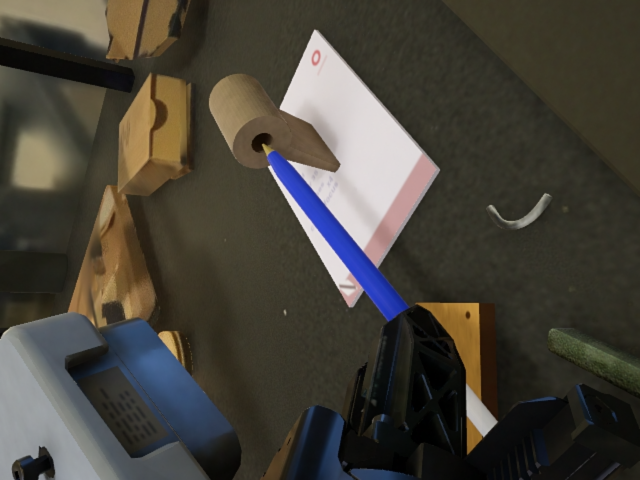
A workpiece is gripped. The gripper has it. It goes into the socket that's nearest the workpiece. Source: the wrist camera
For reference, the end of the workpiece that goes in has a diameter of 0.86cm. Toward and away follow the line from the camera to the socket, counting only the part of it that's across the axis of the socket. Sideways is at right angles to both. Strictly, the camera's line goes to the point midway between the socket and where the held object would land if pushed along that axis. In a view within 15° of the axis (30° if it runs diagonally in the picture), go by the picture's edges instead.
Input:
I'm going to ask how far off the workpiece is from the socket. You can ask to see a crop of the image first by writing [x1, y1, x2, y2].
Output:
[220, 90, 320, 190]
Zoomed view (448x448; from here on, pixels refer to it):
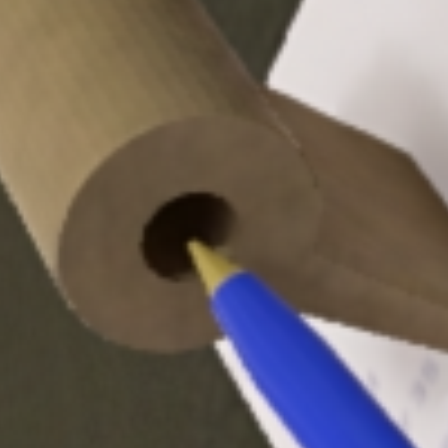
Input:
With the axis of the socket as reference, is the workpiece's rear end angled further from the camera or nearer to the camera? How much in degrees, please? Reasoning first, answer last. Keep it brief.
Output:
If it were straight, the workpiece would be seen about 38° from end-on
It's seen about 43° from end-on
Its rear end leans 43 - 38 = 5° further from the camera, so its leading end points nearer to the camera
Final answer: Further, 5 deg
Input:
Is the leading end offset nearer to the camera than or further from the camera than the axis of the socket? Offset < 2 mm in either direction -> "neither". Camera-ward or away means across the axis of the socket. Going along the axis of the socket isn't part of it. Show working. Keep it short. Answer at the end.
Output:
Leading end at [192, 243], socket at [191, 237]
Gap along the axis ≈ 0.8 mm
Pushed straight in, it lands at [190, 239]
Its miss has a component of 1.4 px further from the camera
Scale that way ≈ 7.65 px/mm
Offset = 1.4 / 7.65 = 0.2 mm
Final answer: neither
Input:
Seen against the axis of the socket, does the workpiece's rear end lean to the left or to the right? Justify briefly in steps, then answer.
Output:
Leading end at [192, 243]
30 mm back along its center line: [324, 409]
If it were straight, that would be at [292, 409]
The difference has a component of 27.6 px to the right
At about 10.23 px/mm, that's 27.6 / 10.23 = 2.7 mm
Its rear end leans asin(2.7 / 30) = 5° that way, so its leading end points to the left
Final answer: Right
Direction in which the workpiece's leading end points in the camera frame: [-0.49, -0.64, 0.59]
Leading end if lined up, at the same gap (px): [193, 241]
